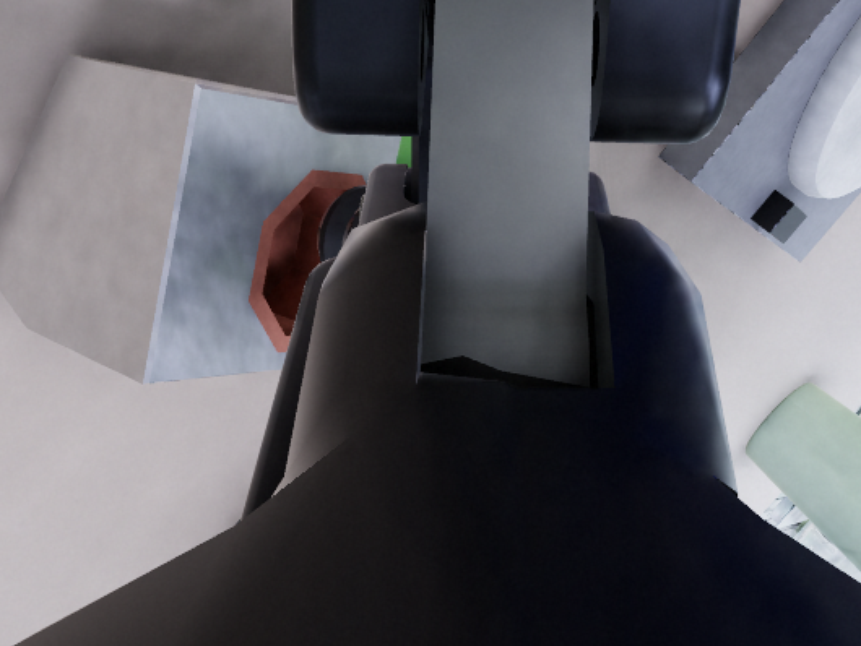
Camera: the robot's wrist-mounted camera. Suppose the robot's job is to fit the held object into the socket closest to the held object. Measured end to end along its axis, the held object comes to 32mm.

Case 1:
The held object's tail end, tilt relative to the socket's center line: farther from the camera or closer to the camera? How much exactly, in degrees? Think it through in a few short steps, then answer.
Leading end at [346, 232]
10 mm back along its center line: [388, 245]
If it were straight, that would be at [391, 245]
The difference has a component of 2.6 px closer to the camera
At about 3.59 px/mm, that's 2.6 / 3.59 = 0.7 mm
Its tail end leans asin(0.7 / 10) = 4° that way, so its leading end points farther from the camera
So: Closer, 4 deg

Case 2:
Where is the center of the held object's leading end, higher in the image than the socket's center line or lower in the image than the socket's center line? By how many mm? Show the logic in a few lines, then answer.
Leading end at [346, 232], socket at [320, 262]
Gap along the axis ≈ 0.6 mm
Pushed straight in, it lands at [343, 231]
Its miss has a component of 36.5 px up in the image
Scale that way ≈ 5.87 px/mm
Offset = 36.5 / 5.87 = 6.2 mm
So: Higher, 6.2 mm

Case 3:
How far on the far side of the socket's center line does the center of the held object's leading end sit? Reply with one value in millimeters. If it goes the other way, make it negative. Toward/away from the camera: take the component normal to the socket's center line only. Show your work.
Leading end at [346, 232], socket at [320, 262]
Gap along the axis ≈ 0.6 mm
Pushed straight in, it lands at [343, 231]
Its miss has a component of 12.7 px farther from the camera
Scale that way ≈ 3.73 px/mm
Offset = 12.7 / 3.73 = 3.4 mm
So: 3.4
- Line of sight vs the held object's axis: 47 deg
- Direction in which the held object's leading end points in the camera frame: [-0.73, -0.23, 0.64]
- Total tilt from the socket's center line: 4 deg
